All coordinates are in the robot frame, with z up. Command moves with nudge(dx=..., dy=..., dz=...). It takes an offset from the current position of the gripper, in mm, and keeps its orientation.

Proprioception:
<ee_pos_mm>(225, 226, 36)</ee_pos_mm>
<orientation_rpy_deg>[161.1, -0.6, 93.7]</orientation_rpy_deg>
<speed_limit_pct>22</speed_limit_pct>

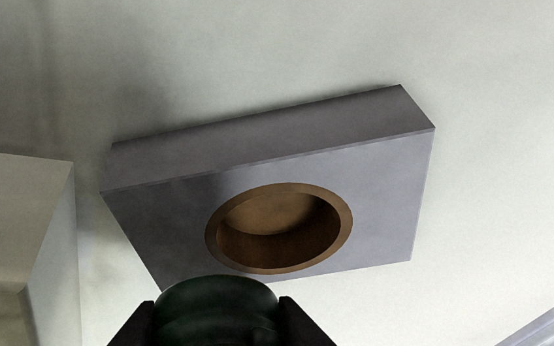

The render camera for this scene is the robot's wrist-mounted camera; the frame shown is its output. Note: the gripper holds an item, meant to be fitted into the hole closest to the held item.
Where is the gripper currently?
(225, 226, 36)
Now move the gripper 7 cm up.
nudge(dx=0, dy=0, dz=70)
